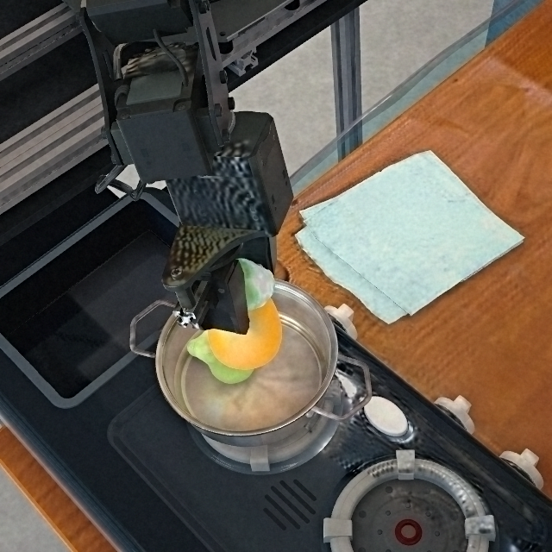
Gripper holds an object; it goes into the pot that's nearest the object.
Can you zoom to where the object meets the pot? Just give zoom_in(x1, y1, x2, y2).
zoom_in(90, 190, 380, 480)
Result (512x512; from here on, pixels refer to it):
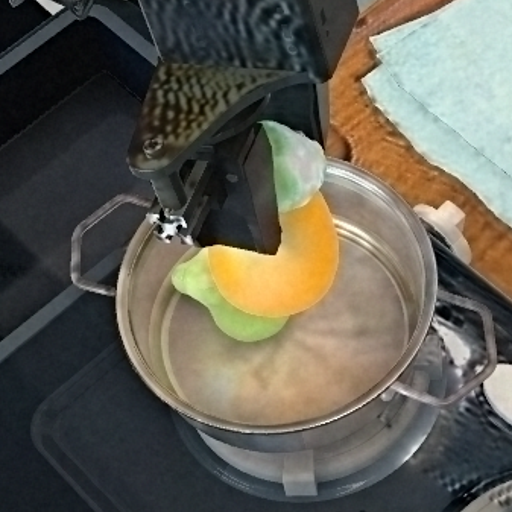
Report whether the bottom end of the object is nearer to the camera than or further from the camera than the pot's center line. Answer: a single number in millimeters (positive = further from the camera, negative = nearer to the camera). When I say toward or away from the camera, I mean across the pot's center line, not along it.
-0.5
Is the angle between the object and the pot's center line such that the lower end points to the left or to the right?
left
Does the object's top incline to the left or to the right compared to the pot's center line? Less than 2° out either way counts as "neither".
right
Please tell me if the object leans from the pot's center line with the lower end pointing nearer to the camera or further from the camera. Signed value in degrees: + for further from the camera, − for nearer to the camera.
-5
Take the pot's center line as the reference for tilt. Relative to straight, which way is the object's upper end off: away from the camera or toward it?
Its upper end is off away from the camera.
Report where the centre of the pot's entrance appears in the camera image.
(274, 285)
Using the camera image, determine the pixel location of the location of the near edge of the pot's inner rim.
(305, 421)
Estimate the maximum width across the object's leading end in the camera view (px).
121 px
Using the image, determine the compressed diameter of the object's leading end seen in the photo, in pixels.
96 px
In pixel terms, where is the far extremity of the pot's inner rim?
(247, 162)
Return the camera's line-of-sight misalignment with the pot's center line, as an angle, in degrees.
31°
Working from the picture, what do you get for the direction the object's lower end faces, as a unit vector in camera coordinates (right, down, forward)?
[0.01, 0.66, 0.75]
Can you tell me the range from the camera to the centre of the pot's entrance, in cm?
52.0 cm
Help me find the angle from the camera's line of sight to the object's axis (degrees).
37°
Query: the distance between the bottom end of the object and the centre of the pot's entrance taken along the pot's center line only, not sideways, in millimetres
9.4 mm
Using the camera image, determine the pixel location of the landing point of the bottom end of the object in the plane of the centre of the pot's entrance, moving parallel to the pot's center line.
(278, 285)
